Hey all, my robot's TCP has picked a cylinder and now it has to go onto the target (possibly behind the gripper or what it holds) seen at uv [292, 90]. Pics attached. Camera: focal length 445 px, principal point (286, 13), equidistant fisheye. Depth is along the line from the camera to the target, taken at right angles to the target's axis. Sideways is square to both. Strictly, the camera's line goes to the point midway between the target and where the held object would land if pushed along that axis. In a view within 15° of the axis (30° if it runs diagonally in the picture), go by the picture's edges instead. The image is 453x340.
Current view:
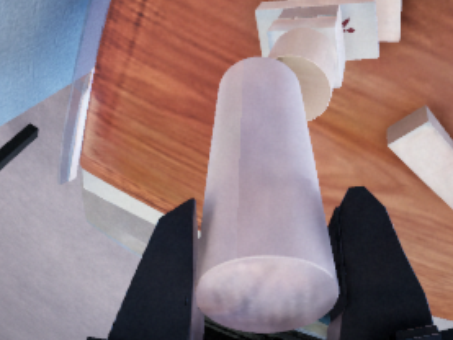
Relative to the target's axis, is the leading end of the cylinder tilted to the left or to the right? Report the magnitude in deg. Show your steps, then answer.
Leading end at (259, 92)
50 mm back along its center line: (262, 182)
If it were straight, that would be at (216, 178)
The difference has a component of 43.5 px to the right
At about 3.7 px/mm, that's 43.5 / 3.7 = 11.8 mm
Its rear end leans asin(11.8 / 50) = 14° that way, so its leading end points to the left
Answer: 14° left

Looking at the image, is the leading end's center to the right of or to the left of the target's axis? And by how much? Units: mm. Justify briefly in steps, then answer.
Leading end at (259, 92), target at (292, 90)
Gap along the axis ≈ 9.0 mm
Pushed straight on, it lands at (265, 81)
Its miss has a component of 28.9 px to the left
Scale that way ≈ 2.61 px/mm
Offset = 28.9 / 2.61 = 11.1 mm
Answer: 11.1 mm left

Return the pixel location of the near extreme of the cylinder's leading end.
(272, 58)

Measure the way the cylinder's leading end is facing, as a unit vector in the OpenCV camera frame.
[-0.07, -0.33, 0.94]
